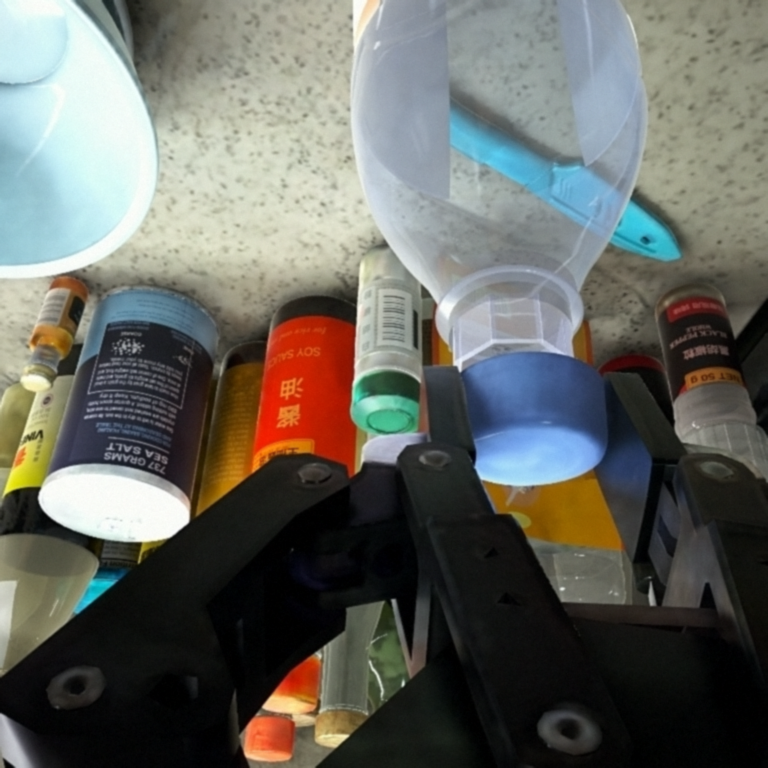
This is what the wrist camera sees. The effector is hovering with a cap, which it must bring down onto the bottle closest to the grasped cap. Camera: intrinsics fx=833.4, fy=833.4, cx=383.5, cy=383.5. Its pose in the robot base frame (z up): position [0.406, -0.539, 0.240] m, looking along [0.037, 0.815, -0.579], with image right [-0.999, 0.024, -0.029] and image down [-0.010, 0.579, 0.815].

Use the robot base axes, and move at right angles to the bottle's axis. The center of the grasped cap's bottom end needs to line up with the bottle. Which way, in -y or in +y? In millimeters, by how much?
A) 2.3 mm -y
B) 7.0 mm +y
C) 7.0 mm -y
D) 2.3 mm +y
D
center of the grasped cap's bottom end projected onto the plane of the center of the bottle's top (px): [523, 368]
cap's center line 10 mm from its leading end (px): [527, 434]

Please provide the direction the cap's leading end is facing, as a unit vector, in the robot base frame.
[0.00, -0.10, -1.00]
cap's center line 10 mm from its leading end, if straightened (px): [528, 432]

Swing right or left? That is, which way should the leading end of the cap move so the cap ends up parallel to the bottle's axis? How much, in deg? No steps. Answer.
1 degree left

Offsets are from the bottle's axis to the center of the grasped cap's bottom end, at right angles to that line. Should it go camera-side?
No.

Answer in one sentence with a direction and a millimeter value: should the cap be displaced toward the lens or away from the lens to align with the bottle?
It should be displaced 2.0 mm away from the lens.

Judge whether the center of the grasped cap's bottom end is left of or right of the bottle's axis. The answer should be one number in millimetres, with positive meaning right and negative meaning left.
2.3

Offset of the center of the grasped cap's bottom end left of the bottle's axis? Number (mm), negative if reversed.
-2.3
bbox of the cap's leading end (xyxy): [448, 350, 604, 426]
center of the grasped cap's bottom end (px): [525, 391]

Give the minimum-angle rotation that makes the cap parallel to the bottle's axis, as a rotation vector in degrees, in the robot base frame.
[6, 0, 0]

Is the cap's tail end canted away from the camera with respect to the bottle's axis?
yes
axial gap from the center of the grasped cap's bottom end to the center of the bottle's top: 5.8 mm

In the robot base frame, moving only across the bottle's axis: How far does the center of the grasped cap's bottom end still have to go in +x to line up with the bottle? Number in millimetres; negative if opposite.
2.0
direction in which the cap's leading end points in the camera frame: [0.03, -0.87, 0.50]
